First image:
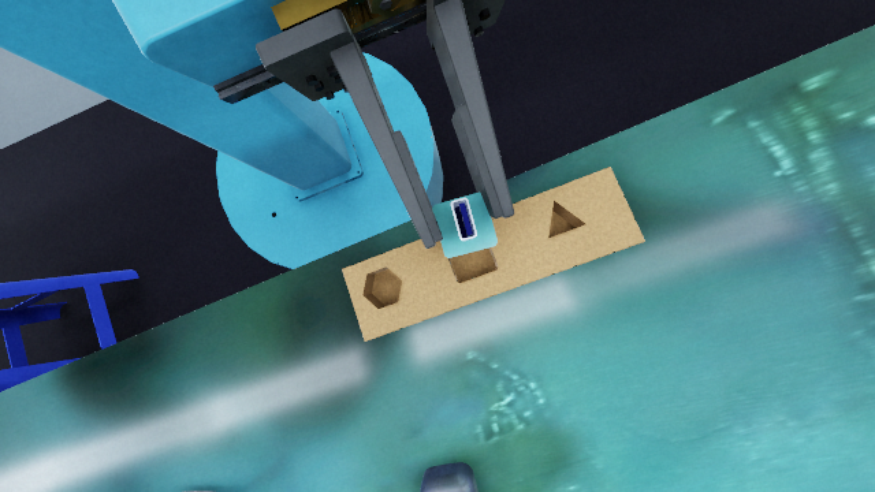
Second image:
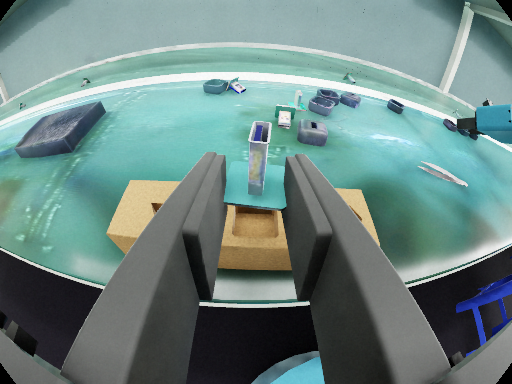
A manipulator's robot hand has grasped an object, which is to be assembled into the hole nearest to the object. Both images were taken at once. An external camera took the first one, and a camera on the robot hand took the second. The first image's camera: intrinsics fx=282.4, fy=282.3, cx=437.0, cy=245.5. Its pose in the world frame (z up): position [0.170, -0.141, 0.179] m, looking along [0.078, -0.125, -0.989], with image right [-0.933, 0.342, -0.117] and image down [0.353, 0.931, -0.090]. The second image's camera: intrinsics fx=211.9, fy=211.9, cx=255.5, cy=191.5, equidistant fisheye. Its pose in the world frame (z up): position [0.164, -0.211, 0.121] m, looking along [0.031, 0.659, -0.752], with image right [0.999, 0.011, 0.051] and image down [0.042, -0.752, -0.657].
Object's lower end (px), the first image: [464, 225]
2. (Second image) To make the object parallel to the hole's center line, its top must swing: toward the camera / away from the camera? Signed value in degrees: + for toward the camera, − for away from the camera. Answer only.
+4
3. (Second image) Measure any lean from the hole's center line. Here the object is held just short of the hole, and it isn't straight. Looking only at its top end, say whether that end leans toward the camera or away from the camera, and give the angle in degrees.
Away from the camera, 4°
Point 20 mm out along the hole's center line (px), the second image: [257, 191]
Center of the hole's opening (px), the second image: [255, 217]
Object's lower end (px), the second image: [255, 187]
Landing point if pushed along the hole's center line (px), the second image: [252, 234]
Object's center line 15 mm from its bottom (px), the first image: [464, 221]
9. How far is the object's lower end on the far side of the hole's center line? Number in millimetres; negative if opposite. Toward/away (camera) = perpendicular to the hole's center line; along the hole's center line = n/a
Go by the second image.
-10.3
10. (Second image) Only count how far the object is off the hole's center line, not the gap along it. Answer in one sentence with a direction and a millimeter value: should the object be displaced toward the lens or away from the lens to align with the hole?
It should be displaced 10.3 mm away from the lens.
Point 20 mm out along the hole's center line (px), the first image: [470, 252]
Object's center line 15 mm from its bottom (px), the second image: [258, 152]
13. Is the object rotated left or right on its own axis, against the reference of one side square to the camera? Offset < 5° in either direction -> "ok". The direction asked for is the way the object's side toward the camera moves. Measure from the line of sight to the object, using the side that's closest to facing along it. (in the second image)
ok
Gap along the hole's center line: 34.1 mm
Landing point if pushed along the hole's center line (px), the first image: [466, 236]
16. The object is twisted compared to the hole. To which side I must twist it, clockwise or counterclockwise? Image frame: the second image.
Counterclockwise
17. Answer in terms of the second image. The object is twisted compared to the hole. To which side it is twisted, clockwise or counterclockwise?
Clockwise
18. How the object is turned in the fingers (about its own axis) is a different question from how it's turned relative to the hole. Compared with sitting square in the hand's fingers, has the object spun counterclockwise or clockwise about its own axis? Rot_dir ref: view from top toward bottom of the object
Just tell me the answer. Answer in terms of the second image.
Clockwise
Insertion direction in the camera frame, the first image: [0.12, 0.09, 0.99]
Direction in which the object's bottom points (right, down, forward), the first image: [0.09, 0.02, 1.00]
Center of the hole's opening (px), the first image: [470, 255]
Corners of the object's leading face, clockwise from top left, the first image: [432, 206], [483, 192], [498, 245], [445, 259]
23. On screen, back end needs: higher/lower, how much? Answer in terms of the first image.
Higher, 4°
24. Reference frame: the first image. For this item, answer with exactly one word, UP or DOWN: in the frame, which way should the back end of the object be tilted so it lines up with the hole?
UP
